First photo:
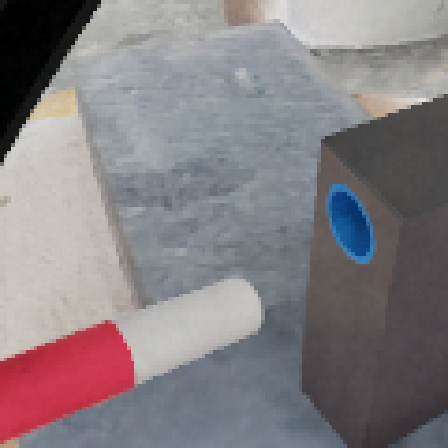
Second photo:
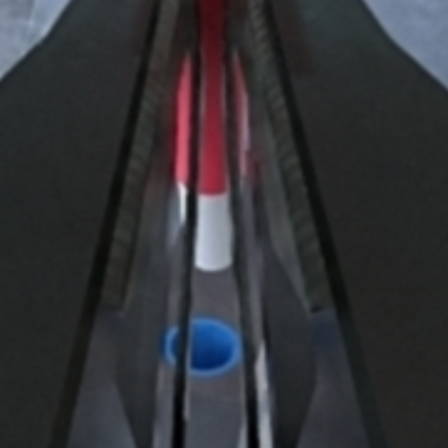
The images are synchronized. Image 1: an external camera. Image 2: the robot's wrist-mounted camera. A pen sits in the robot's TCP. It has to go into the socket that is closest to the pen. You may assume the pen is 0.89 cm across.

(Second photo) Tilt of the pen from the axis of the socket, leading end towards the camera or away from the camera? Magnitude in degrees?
7.7° away
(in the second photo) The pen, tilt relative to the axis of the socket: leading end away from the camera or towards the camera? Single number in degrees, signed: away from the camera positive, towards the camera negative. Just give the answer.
+7.7
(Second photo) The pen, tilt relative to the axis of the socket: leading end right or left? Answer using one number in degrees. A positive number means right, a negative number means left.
+3.4
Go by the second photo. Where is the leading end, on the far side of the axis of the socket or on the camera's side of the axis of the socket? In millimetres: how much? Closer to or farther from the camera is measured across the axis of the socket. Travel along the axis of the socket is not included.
5.8 mm to the far side
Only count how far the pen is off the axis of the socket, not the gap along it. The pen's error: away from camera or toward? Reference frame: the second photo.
Away from the camera.
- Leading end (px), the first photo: (249, 303)
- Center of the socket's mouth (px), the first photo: (349, 224)
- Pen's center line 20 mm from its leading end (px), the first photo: (121, 353)
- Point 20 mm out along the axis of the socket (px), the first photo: (226, 278)
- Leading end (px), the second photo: (211, 252)
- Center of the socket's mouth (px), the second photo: (202, 346)
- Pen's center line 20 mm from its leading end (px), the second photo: (210, 172)
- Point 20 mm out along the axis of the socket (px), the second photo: (210, 267)
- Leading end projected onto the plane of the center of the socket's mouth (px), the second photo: (205, 319)
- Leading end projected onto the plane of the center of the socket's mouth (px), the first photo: (349, 256)
